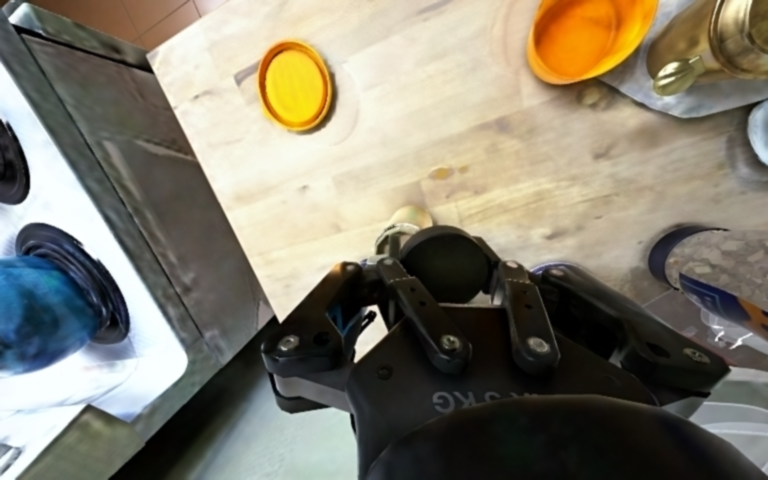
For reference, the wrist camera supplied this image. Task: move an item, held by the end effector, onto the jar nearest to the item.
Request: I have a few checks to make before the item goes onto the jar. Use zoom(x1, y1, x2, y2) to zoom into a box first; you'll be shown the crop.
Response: zoom(360, 110, 600, 350)
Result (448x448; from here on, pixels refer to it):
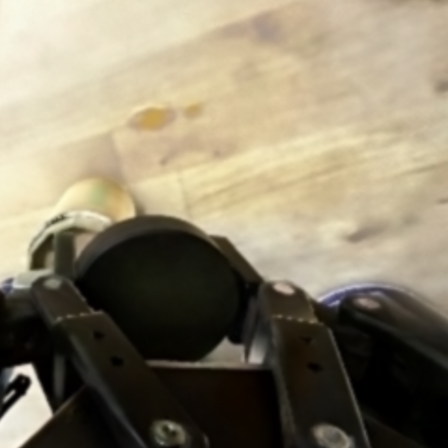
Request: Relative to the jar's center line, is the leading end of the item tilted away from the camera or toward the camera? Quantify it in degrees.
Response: toward, 4 degrees
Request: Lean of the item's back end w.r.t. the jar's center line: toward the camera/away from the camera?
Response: away
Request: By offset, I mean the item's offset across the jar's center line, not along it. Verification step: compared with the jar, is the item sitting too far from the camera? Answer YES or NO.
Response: NO
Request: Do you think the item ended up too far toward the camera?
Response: Yes
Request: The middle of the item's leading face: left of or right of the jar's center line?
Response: right
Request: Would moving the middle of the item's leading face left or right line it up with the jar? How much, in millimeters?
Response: left, 24.7 mm
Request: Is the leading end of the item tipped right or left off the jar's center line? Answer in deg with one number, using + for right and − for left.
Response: -9
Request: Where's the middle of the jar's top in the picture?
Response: (78, 275)
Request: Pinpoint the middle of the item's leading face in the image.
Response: (147, 287)
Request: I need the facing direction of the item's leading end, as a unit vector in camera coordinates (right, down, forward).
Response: [0.04, -0.38, 0.92]
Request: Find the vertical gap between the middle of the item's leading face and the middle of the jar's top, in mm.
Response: 29.2 mm
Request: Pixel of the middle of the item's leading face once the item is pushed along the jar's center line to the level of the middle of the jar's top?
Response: (145, 256)
